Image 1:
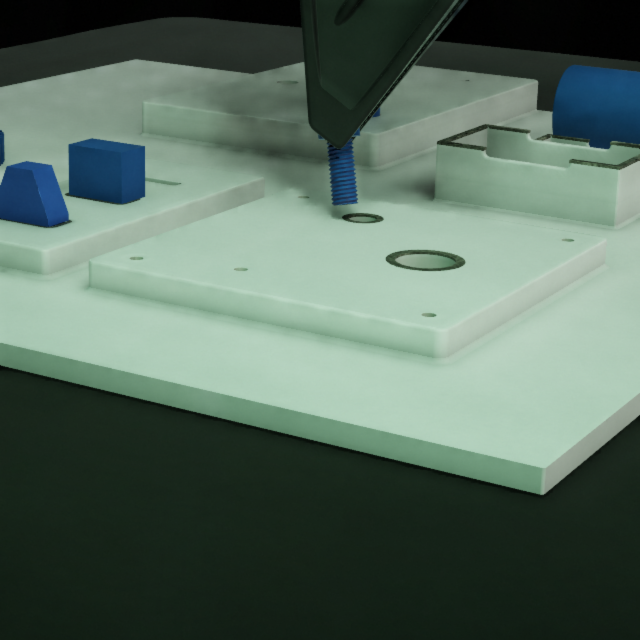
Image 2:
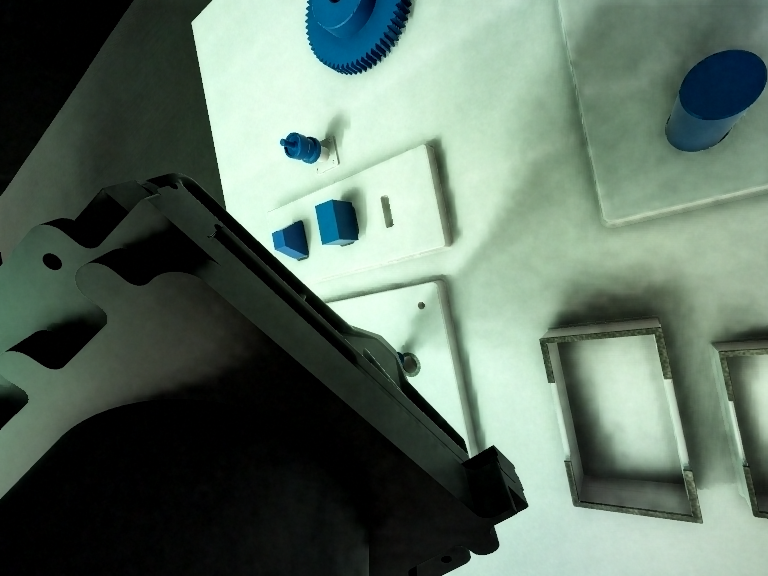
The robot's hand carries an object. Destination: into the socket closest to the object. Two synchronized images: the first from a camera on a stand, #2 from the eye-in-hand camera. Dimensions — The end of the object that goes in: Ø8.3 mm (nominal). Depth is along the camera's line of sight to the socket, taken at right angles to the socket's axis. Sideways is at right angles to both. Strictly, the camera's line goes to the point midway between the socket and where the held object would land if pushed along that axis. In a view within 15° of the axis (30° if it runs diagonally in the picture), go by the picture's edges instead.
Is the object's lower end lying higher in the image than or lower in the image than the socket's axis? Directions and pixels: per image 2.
higher
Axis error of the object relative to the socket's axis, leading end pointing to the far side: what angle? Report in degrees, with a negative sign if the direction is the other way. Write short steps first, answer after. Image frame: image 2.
Leading end at (396, 359)
10 mm back along its center line: (388, 359)
If it were straight, that would be at (386, 364)
The difference has a component of 3.6 px to the near side
At about 1.67 px/mm, that's 3.6 / 1.67 = 2.2 mm
Its back end leans asin(2.2 / 10) = 13° that way, so its leading end points to the far side
Answer: 13
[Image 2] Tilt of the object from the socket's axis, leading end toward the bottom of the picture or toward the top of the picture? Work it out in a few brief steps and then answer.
Leading end at (396, 359)
10 mm back along its center line: (388, 359)
If it were straight, that would be at (386, 364)
The difference has a component of 3.6 px toward the top of the picture
At about 2.09 px/mm, that's 3.6 / 2.09 = 1.7 mm
Its back end leans asin(1.7 / 10) = 10° that way, so its leading end points toward the bottom of the picture
Answer: down
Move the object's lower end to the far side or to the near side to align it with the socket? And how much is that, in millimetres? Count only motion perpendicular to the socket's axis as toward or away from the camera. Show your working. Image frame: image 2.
Image 2: leading end at (396, 359), socket at (409, 364)
Image 1: leading end at (345, 204), socket at (362, 218)
Let g be the gap along the axis, d the offset away from image 2's camera, and s the offset downward in image 2
s ≈ -5.1 mm
In image 2 it looks 4.4 mm out along the axis: 0.55 g + 0.84 d + 0.02 s = 4.4
In image 1 it looks 3.9 mm out along the axis: 0.97 g - 0.24 d - 0.04 s = 3.9
Solving: g = 4.4 mm, d = 2.5 mm
Answer: near side, 2.5 mm
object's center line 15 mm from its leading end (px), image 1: (340, 155)
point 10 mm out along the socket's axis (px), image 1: (364, 186)
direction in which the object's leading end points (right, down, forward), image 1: [0.10, 0.99, 0.06]
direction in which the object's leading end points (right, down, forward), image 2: [0.44, 0.17, 0.88]
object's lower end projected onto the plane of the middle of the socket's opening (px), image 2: (401, 357)
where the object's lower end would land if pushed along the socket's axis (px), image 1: (344, 218)
